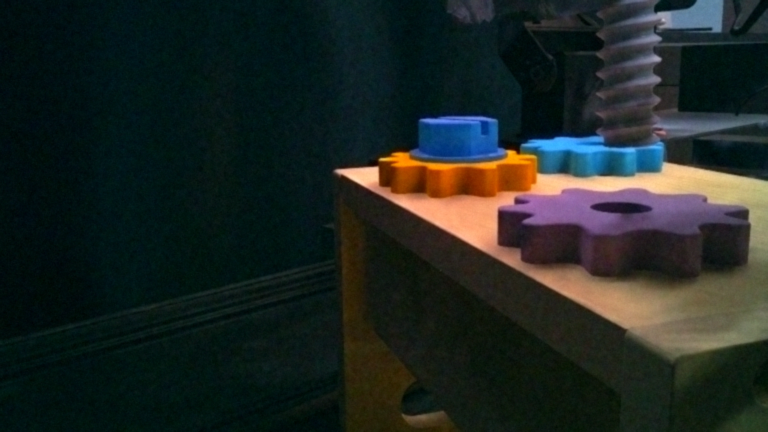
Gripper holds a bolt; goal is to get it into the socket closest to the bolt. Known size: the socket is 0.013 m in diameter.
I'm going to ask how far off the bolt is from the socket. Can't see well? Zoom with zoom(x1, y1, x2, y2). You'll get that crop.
zoom(448, 0, 768, 320)
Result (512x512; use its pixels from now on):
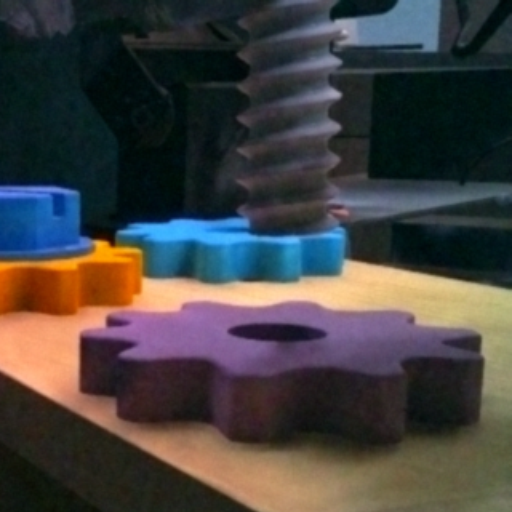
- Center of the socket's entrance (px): (276,331)
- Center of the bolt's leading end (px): (292,234)
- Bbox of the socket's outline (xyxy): [227, 322, 326, 341]
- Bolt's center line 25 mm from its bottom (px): (295,35)
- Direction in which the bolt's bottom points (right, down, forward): [0.05, 0.98, 0.18]
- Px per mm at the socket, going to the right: 7.5
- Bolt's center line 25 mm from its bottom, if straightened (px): (301,35)
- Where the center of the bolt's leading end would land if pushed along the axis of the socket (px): (287,345)
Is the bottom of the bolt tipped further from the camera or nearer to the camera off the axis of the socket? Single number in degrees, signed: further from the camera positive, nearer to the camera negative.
-1
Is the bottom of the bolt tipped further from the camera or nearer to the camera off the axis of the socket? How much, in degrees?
Nearer, 1 degree
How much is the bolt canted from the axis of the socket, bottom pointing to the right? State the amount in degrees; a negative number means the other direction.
2
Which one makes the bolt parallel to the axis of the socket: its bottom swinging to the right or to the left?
Left
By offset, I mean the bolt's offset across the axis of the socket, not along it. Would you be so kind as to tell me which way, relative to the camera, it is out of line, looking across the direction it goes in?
Toward the camera
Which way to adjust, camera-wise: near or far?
Far.
